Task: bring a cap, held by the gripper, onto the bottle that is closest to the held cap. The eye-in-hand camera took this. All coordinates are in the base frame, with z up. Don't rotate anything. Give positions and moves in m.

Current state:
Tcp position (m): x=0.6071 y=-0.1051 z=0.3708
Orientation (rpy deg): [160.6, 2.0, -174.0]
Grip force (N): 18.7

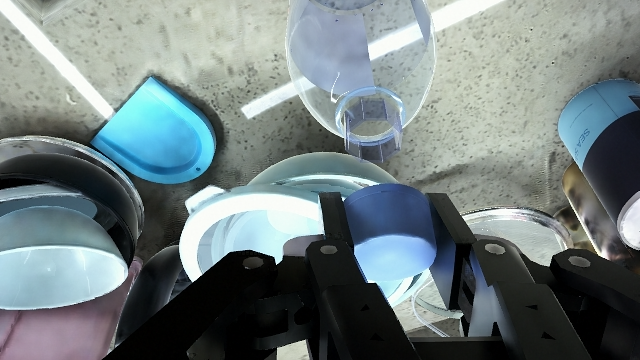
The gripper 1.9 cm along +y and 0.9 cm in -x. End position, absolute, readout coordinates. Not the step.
x=0.5981 y=-0.0861 z=0.3708
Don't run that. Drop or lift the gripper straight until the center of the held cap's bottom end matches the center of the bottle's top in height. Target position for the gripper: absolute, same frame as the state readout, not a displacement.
x=0.6071 y=-0.1051 z=0.3231
